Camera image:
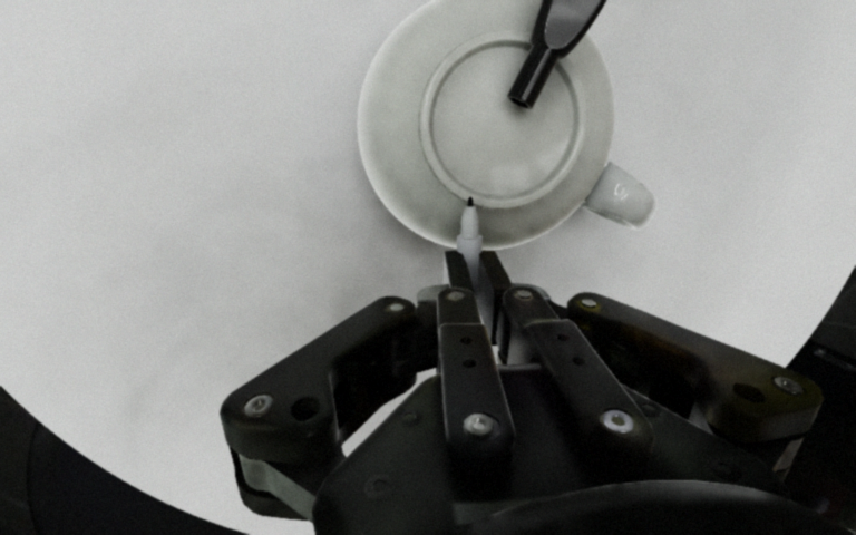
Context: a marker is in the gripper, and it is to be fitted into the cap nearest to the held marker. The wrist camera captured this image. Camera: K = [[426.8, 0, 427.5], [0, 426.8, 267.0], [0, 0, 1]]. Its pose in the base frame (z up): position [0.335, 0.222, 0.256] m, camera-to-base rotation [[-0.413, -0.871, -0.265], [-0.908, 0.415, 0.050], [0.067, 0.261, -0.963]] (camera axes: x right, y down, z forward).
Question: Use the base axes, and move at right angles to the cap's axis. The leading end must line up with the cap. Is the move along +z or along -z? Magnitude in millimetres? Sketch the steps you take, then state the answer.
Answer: Move right ≈ 0.1 mm, along [-0.76, -0.62, 0.19]
Move farther from the camera ≈ -4.4 mm, along [-0.14, -0.13, -0.98]
z: 0.1 × 0.19 + -4.4 × -0.98 = 4.3 mm
Answer: 4.3 mm +z

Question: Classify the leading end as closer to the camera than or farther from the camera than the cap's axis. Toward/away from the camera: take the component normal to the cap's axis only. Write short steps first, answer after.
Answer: Leading end at (470, 195), cap at (519, 102)
Gap along the axis ≈ 36.7 mm
Pushed straight in, it lands at (517, 104)
Its miss has a component of 2.7 px farther from the camera
Scale that way ≈ 0.6 px/mm
Offset = 2.7 / 0.6 = 4.5 mm
Answer: farther

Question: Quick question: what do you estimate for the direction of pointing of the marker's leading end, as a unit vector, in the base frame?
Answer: [0.91, -0.41, 0.03]

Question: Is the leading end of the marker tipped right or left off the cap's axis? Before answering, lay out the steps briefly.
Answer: Leading end at (470, 195)
20 mm back along its center line: (469, 246)
If it were straight, that would be at (446, 241)
The difference has a component of 22.4 px right
At about 2.53 px/mm, that's 22.4 / 2.53 = 8.9 mm
Its tail end leans asin(8.9 / 20) = 26° that way, so its leading end points left
Answer: left

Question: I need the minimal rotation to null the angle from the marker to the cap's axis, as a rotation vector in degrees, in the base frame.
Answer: [1, 1, -27]

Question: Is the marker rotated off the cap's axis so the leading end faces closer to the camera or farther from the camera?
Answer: closer
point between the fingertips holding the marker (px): (467, 272)
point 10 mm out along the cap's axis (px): (505, 129)
